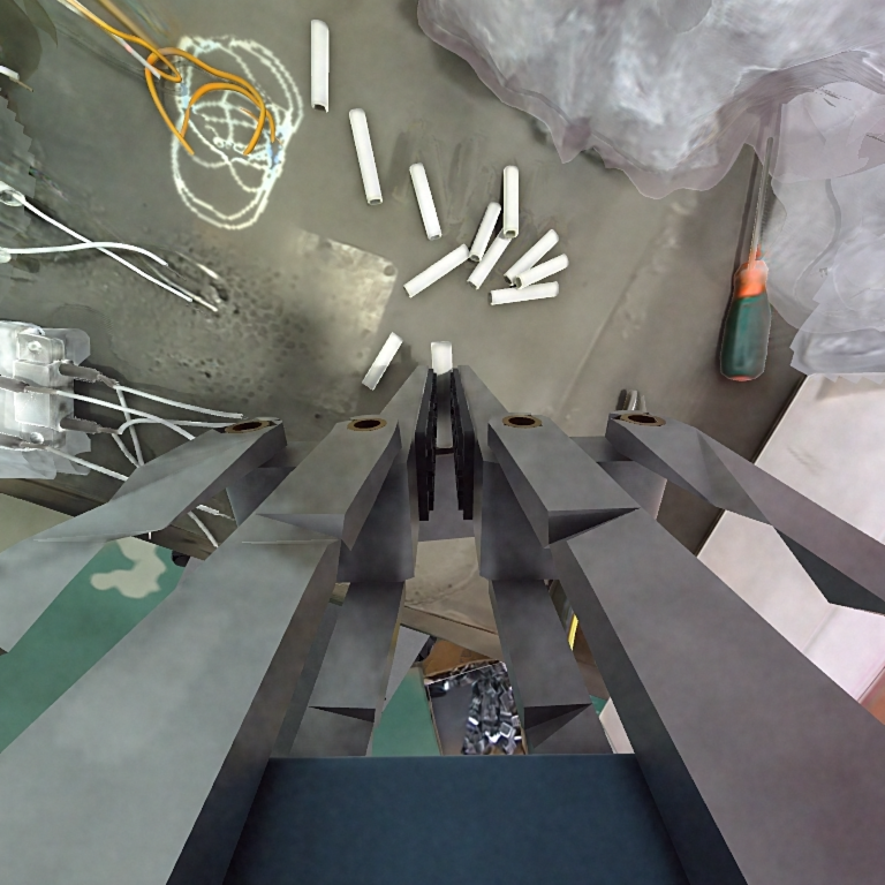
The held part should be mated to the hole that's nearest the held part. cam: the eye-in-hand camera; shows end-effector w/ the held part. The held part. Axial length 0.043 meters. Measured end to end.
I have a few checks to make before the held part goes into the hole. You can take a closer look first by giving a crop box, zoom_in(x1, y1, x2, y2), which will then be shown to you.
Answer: zoom_in(360, 370, 480, 490)
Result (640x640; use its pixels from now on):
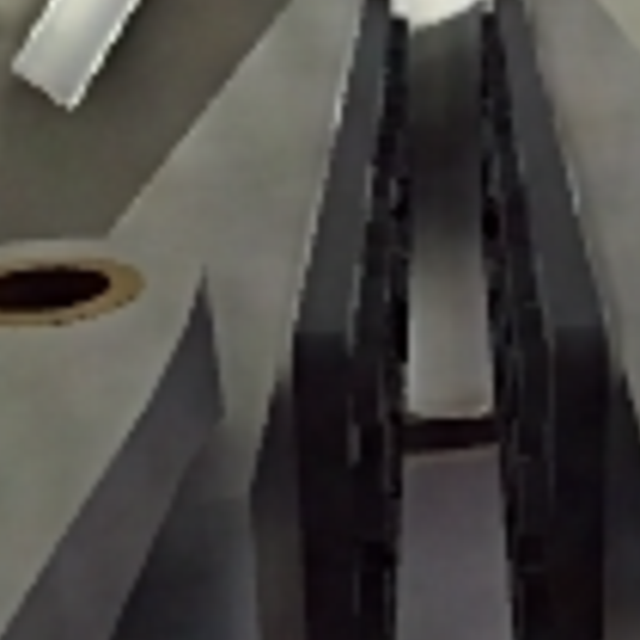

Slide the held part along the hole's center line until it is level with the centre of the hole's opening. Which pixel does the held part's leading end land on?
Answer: (455, 445)

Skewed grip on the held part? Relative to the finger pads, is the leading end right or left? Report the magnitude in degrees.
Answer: right, 1°

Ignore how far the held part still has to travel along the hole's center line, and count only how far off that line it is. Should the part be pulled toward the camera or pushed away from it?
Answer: pushed

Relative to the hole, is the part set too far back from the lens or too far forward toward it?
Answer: Too far forward toward the lens, 4 mm.

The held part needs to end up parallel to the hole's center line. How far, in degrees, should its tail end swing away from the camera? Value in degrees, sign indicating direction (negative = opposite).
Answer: +8

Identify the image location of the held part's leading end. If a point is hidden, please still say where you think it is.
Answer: (451, 404)

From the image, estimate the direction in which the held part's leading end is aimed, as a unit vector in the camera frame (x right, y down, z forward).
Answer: [0.04, 0.94, 0.34]

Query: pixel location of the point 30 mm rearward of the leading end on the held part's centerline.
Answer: (438, 26)

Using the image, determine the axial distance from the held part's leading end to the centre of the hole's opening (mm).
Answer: 3 mm

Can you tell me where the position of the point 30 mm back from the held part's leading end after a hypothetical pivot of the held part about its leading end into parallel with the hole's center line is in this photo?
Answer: (417, 23)

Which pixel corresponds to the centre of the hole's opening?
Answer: (448, 434)

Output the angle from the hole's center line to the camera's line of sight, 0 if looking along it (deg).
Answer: 77°

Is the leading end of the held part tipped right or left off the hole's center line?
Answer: left

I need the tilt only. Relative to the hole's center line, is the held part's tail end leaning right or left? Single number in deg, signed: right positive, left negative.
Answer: +3
